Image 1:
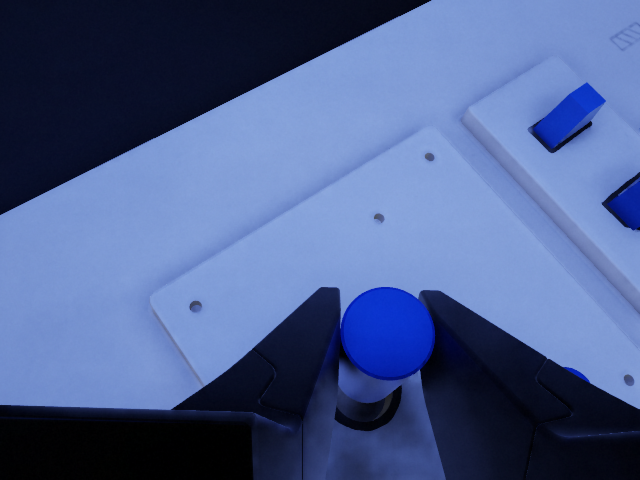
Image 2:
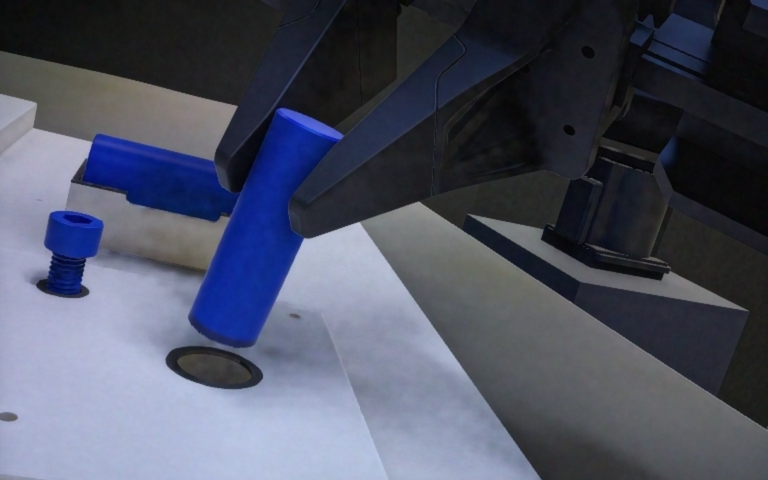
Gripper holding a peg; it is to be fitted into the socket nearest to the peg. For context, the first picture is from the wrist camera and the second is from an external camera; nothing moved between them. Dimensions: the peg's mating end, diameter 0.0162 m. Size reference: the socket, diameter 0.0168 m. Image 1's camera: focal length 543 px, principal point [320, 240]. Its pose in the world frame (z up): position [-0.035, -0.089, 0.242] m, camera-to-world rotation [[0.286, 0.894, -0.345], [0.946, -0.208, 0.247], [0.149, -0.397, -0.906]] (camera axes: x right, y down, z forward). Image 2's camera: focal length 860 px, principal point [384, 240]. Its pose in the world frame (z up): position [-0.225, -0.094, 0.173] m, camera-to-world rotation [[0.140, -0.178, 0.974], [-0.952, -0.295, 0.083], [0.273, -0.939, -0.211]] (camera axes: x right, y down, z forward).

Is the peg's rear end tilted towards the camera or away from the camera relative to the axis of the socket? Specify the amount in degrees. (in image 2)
2 deg towards
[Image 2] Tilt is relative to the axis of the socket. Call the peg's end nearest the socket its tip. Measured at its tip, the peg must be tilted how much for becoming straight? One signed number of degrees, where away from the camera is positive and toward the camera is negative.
-2°
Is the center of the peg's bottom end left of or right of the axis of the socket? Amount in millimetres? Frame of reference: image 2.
1 mm left
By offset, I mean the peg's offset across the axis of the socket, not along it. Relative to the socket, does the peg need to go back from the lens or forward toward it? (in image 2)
Back from the lens, 3 mm.
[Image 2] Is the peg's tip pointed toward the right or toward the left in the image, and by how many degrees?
Toward the left, 9°
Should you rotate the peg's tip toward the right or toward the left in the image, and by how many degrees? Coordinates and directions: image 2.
Toward the right, 9°
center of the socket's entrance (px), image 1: [362, 388]
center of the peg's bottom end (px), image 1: [366, 370]
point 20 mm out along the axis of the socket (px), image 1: [380, 376]
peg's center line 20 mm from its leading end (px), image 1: [372, 358]
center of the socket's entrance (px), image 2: [215, 366]
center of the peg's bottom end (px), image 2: [221, 329]
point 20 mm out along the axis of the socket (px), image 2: [236, 284]
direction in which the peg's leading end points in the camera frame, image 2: [-0.42, 0.88, 0.22]
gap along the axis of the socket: 10 mm
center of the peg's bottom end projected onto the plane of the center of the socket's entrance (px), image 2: [211, 371]
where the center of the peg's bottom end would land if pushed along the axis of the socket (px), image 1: [357, 377]
